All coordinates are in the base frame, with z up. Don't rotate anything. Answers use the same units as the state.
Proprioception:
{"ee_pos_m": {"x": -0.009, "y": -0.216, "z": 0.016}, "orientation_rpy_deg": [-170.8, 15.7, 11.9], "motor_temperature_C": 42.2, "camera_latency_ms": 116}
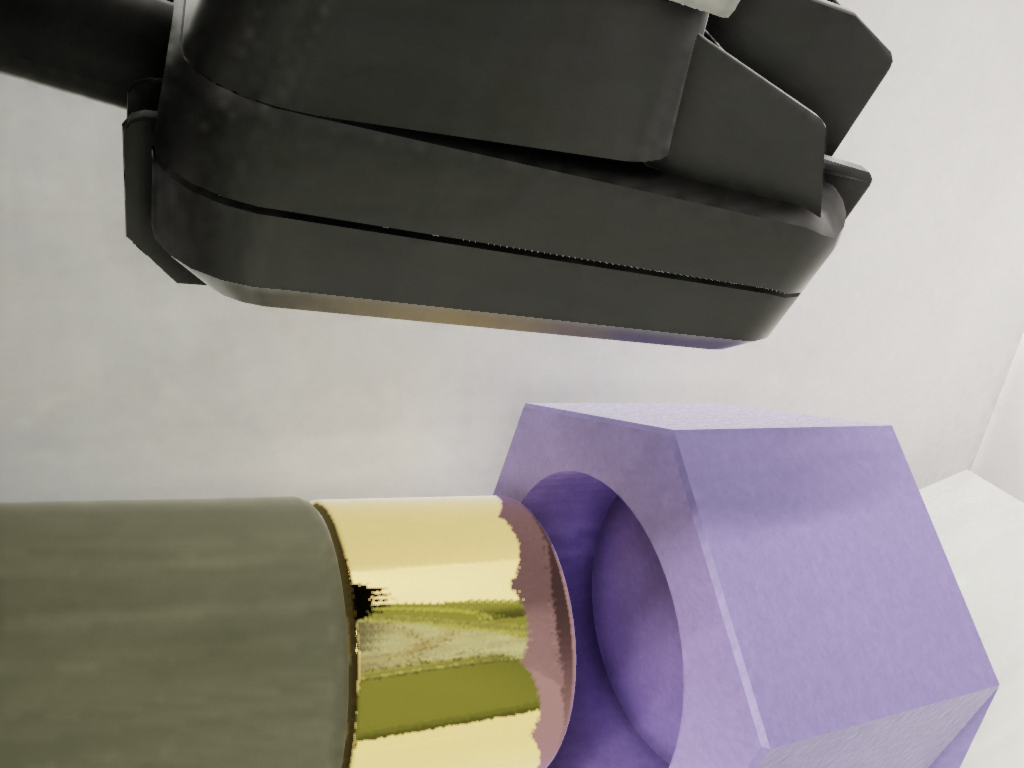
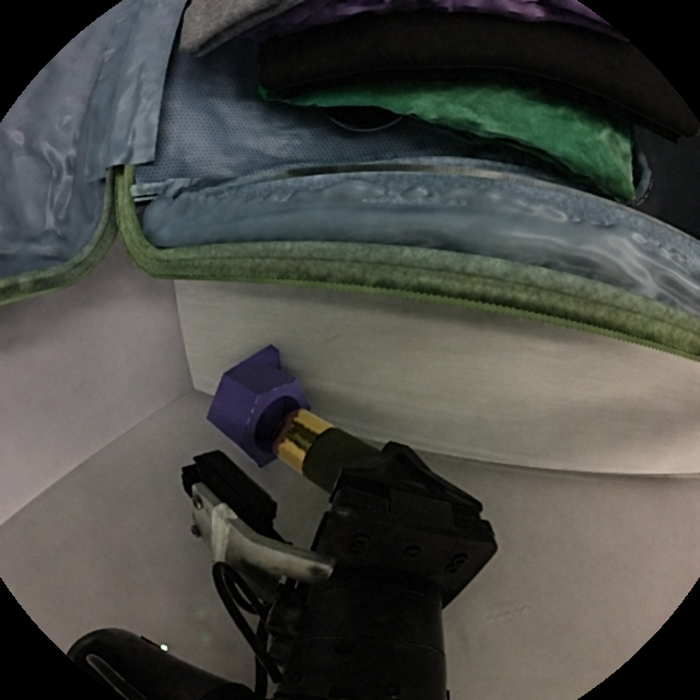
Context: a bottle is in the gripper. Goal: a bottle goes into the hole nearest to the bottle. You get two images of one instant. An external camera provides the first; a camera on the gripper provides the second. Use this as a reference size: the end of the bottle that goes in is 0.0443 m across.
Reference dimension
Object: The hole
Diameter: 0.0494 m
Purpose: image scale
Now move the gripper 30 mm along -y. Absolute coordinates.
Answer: {"x": -0.009, "y": -0.246, "z": 0.016}
